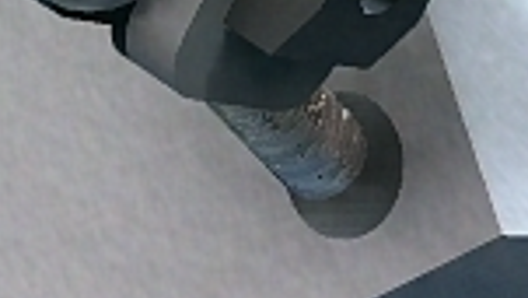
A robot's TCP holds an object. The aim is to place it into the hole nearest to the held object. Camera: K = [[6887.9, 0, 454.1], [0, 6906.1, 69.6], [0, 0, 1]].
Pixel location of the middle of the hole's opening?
[343, 165]
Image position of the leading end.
[324, 157]
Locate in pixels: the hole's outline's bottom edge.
[342, 240]
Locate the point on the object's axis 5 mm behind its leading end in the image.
[303, 134]
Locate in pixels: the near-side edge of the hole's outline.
[403, 166]
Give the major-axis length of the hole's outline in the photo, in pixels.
148
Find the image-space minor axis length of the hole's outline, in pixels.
119
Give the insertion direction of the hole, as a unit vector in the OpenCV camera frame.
[0.57, 0.02, 0.82]
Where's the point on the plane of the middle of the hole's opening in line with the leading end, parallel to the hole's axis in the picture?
[339, 158]
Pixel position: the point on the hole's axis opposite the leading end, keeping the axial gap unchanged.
[328, 165]
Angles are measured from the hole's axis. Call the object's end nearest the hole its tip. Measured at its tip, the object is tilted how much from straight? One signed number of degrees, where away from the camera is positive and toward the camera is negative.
+14.1°
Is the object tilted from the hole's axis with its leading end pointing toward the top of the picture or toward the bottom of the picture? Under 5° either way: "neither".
Down
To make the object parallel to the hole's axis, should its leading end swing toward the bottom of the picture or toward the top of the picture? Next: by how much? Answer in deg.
21.3° up
